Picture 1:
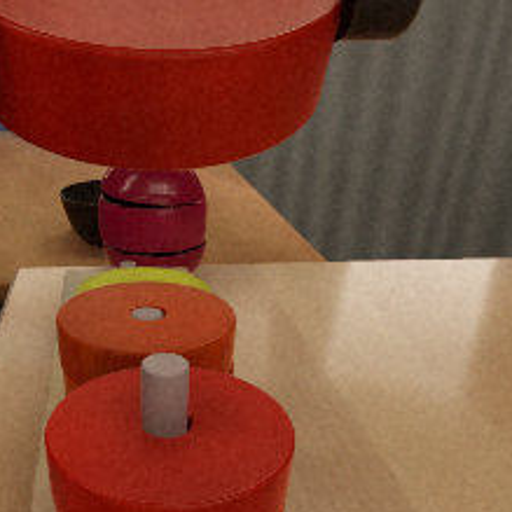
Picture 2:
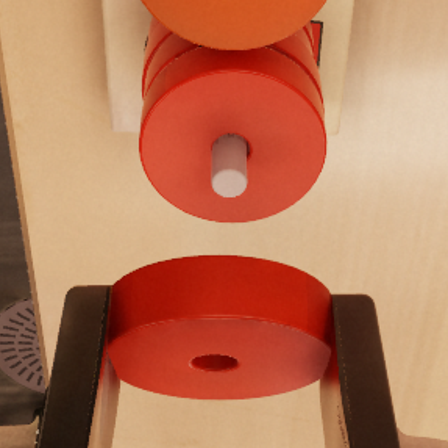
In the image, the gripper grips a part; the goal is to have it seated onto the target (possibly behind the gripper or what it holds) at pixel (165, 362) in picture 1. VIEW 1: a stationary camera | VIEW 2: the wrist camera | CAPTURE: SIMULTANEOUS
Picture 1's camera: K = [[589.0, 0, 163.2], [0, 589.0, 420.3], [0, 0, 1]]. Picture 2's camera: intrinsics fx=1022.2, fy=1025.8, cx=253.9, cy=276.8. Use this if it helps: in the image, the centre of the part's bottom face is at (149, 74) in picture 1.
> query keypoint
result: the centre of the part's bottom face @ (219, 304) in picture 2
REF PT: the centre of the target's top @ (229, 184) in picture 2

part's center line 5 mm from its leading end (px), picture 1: (150, 23)
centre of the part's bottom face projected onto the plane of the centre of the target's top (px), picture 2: (219, 175)

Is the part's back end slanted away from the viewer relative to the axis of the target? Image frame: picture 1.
no
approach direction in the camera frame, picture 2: [-0.03, -0.68, 0.73]
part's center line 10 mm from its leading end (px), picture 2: (219, 362)
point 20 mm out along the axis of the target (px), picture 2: (230, 254)
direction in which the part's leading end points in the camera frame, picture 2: [-0.01, -0.90, 0.43]

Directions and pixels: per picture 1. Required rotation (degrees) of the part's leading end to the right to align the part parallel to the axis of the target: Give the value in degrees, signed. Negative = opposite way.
+1.6

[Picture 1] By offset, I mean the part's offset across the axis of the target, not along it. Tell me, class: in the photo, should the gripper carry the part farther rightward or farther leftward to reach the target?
It should carry it farther rightward.

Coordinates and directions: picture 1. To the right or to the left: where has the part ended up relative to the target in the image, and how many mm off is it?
To the left, 2.0 mm
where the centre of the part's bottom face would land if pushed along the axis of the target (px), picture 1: (150, 356)
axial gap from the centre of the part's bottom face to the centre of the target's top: 34.4 mm

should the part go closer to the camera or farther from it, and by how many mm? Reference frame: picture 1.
closer to the camera, 1.8 mm

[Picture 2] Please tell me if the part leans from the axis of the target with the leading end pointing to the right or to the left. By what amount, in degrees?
right, 0.7°

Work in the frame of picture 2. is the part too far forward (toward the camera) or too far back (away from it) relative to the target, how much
too far forward, 2.0 mm
